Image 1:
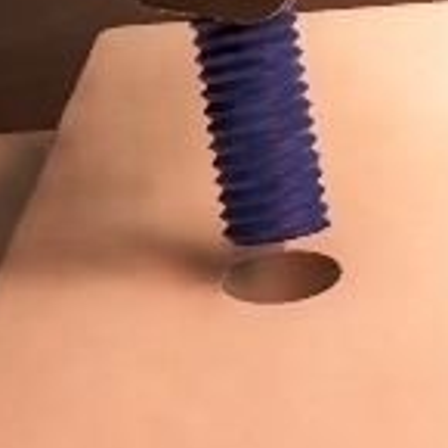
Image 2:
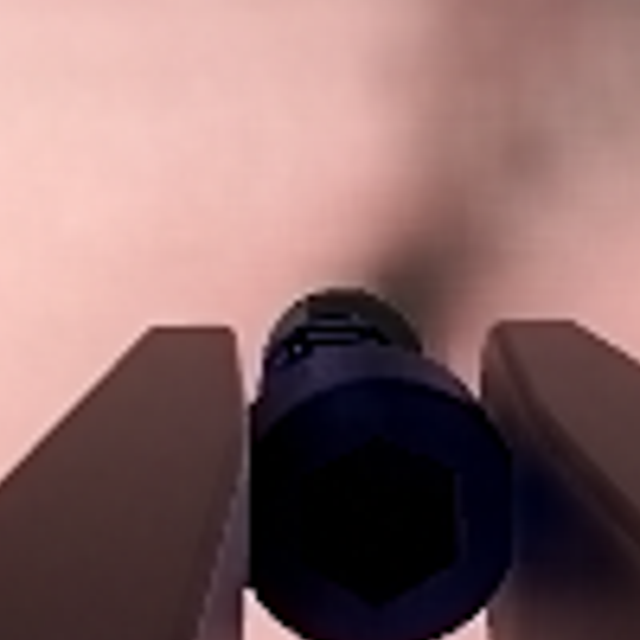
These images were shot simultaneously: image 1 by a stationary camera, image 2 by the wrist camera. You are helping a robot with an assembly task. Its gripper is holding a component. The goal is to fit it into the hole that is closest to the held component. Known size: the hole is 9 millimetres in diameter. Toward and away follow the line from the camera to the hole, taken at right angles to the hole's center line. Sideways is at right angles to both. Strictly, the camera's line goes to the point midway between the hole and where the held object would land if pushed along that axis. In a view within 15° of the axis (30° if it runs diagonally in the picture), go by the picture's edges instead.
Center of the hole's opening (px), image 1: (280, 274)
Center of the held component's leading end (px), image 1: (278, 232)
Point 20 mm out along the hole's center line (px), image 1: (258, 18)
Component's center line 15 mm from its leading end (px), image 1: (245, 34)
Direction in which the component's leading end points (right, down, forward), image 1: [0.16, 0.99, 0.04]
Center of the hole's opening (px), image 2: (343, 368)
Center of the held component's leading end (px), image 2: (331, 386)
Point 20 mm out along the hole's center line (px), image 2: (280, 482)
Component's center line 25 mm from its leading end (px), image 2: (371, 500)
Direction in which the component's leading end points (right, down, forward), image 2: [0.06, -0.06, 1.00]
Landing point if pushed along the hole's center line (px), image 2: (341, 369)
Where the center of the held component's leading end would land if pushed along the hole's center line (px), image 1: (281, 275)

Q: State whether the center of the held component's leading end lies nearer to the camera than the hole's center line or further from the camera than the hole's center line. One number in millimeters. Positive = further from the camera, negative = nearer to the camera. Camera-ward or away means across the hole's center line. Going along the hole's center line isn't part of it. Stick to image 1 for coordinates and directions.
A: -0.1

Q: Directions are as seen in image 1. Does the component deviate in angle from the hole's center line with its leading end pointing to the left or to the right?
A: Right

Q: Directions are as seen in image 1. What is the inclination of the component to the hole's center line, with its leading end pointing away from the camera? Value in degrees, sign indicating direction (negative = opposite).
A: -13.2

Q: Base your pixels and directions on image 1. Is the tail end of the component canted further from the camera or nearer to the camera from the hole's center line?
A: Further
